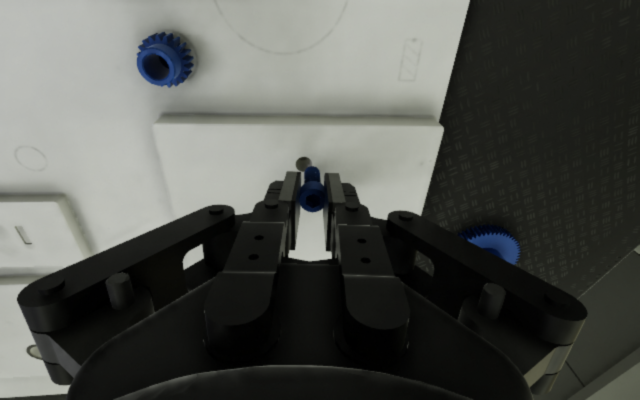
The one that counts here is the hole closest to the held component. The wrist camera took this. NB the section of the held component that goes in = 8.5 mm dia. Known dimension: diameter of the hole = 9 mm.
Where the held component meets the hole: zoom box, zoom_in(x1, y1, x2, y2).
zoom_in(270, 120, 370, 220)
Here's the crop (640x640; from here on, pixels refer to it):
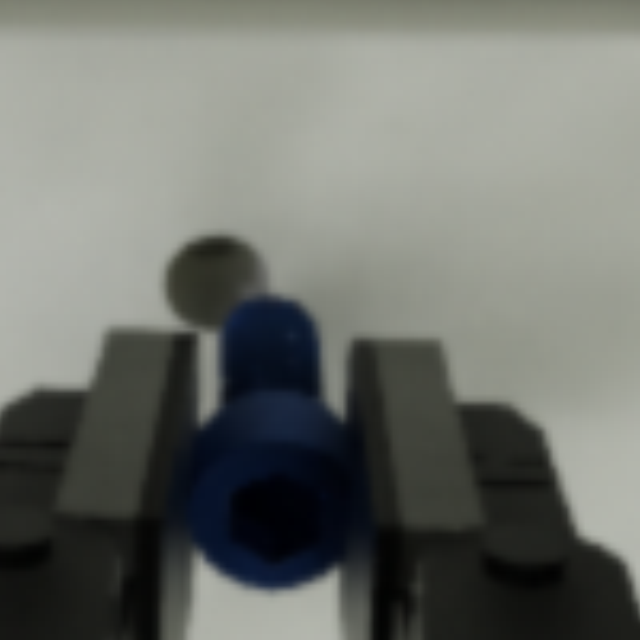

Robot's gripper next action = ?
Tilt the held component's rear end 3 degrees right and 3 degrees away from the camera, pivoting on its leading end. Shift the held component 0.0038 m left and 0.0018 m towards the camera. Then guide it straight in.
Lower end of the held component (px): [269, 337]
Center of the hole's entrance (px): [217, 285]
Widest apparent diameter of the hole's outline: 105 px
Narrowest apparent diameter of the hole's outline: 93 px
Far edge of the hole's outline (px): [223, 331]
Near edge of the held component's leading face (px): [264, 292]
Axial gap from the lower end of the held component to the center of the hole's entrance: 0.0069 m
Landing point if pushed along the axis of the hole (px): [263, 298]
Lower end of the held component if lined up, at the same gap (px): [221, 323]
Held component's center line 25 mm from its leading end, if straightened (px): [292, 503]
